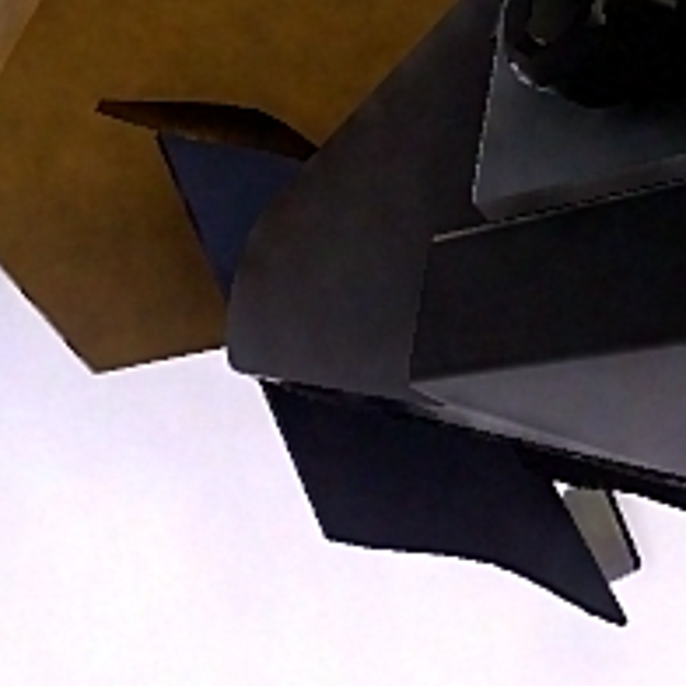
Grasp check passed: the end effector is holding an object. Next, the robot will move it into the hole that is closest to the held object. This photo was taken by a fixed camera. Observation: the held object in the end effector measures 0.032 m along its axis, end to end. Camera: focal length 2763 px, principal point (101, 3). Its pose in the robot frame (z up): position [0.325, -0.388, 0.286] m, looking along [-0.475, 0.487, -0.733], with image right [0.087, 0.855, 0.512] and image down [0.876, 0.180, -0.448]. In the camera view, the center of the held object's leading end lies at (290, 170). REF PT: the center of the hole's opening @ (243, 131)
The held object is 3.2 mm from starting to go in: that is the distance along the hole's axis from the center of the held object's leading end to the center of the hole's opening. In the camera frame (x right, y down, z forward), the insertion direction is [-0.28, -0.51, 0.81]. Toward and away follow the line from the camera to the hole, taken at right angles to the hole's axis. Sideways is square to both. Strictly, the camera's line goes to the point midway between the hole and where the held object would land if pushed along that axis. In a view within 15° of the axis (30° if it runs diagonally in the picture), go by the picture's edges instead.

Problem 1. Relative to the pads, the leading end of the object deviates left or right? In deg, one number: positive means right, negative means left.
+1

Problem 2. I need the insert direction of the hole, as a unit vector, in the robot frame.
[-0.86, 0.07, -0.51]

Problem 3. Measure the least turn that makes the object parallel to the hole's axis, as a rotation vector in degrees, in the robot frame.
[-3, 1, 5]

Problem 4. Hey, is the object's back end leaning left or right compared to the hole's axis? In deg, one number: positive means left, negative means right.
+3

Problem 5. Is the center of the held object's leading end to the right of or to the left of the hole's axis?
right

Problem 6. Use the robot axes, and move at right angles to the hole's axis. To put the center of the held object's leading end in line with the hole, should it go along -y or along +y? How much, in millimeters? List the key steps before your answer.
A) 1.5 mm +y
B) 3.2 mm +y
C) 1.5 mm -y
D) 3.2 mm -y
Move right ≈ -1.1 mm, along [-0.36, 0.63, 0.69]
Move to the far side ≈ -1.1 mm, along [0.37, 0.77, -0.52]
y: -1.1 × 0.63 + -1.1 × 0.77 = -1.5 mm
=> C

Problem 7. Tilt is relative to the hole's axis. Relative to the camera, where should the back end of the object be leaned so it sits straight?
Away from the camera

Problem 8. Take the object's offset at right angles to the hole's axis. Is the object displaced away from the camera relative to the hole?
Yes

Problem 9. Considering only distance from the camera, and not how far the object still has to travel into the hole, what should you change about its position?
Move it closer to the camera

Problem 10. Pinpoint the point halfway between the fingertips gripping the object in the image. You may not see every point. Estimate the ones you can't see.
(353, 346)

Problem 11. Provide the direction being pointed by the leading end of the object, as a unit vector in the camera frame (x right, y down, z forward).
[-0.20, -0.47, 0.86]

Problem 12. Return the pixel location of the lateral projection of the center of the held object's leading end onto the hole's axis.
(263, 166)

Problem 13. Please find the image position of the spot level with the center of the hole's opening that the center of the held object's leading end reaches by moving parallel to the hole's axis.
(269, 135)
